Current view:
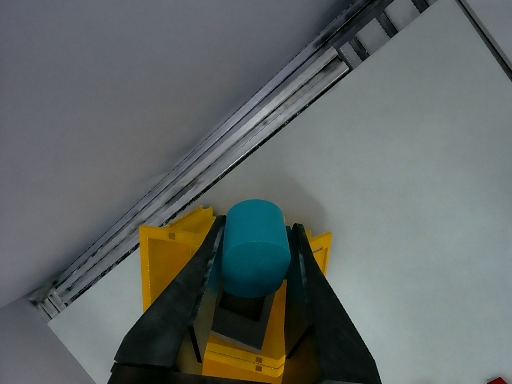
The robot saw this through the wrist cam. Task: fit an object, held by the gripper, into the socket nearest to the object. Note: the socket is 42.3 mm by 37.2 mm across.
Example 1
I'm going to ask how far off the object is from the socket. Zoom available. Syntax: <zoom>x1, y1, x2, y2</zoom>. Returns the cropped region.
<zoom>150, 190, 340, 380</zoom>
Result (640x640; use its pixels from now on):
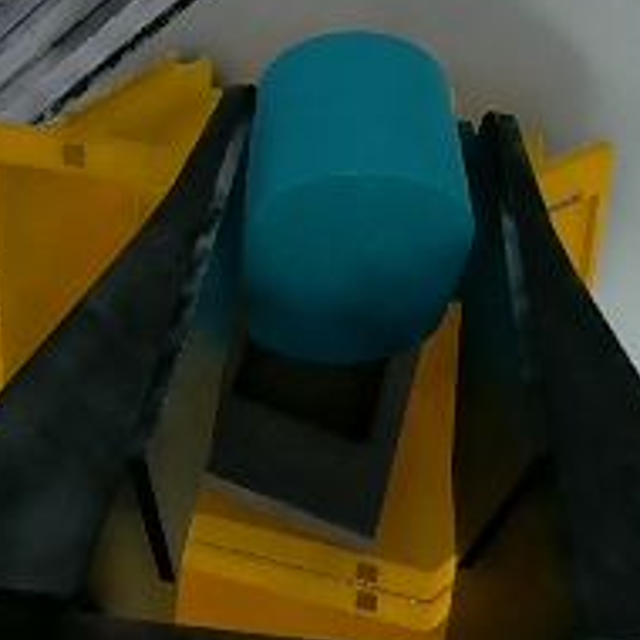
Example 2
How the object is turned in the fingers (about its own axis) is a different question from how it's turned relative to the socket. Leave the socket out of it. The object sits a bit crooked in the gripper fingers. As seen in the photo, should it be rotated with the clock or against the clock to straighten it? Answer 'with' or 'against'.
with
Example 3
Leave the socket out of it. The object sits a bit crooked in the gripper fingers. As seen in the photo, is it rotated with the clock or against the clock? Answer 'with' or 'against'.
against
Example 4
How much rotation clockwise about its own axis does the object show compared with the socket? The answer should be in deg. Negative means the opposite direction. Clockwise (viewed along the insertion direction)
-19
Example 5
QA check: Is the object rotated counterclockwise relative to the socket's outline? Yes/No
Yes
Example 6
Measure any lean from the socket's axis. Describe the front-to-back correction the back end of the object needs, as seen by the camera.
Leaning toward the camera
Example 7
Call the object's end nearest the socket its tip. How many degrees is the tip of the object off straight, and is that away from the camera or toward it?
4°, toward the camera
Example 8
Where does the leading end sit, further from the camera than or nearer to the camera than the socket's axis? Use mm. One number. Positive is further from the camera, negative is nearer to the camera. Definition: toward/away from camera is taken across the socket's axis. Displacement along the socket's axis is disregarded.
-10
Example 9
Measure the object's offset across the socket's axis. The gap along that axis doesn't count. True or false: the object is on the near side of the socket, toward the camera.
True
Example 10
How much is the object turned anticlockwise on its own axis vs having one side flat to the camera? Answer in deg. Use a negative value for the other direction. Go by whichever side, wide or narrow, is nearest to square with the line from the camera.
+10
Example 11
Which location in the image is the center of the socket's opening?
(315, 350)
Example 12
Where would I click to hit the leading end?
(334, 290)
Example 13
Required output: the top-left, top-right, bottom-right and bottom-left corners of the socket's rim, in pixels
(273, 269), (401, 315), (365, 444), (222, 389)
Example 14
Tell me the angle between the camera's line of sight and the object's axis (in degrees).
29 degrees
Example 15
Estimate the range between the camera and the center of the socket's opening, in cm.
23.7 cm
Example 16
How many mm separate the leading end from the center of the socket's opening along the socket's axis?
Can't tell exactly from this far: roughly 43 to 68 mm. A closer look would help.
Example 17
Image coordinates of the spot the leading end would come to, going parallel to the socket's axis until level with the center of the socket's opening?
(319, 389)
